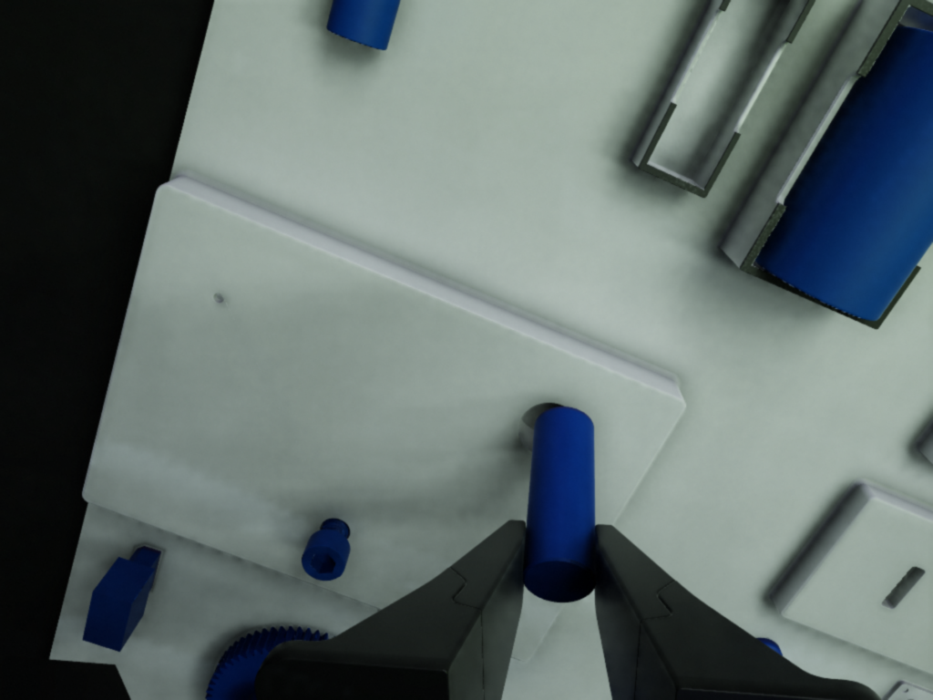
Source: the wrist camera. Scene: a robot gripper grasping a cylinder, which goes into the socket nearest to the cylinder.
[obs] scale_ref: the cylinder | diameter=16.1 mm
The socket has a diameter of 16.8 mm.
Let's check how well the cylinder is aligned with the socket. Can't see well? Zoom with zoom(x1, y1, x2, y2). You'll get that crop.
zoom(400, 310, 730, 640)
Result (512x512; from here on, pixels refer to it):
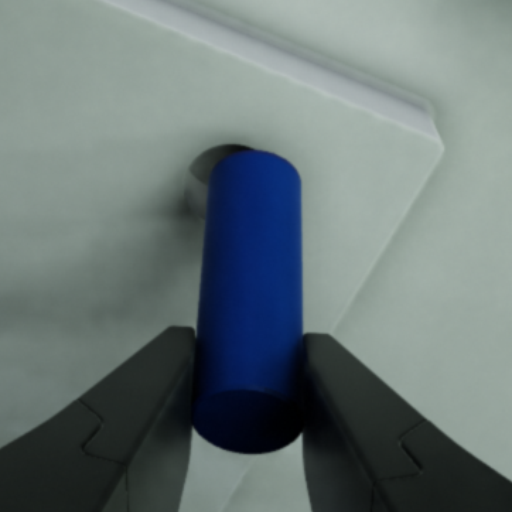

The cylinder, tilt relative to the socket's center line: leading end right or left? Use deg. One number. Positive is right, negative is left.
6

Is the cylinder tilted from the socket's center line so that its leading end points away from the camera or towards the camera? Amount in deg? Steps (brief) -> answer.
If it were straight, the cylinder would be seen about 29° from end-on
It's seen about 43° from end-on
Its tail end leans 43 - 29 = 14° away from the camera, so its leading end points towards the camera
Answer: towards, 14°

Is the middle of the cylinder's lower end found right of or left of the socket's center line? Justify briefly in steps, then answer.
Leading end at (254, 182), socket at (230, 186)
Gap along the axis ≈ 4.6 mm
Pushed straight in, it lands at (253, 169)
Its miss has a component of 24.0 px right
Scale that way ≈ 5.62 px/mm
Offset = 24.0 / 5.62 = 4.3 mm
Answer: right

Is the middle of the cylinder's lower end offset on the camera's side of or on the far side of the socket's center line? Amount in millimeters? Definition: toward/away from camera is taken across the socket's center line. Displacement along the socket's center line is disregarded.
camera's side, 3.0 mm

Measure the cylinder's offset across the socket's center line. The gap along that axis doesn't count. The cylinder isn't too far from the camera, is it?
No, it isn't.
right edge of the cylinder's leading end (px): (301, 181)
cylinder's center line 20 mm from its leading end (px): (251, 268)
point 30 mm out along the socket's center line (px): (238, 281)
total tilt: 15°
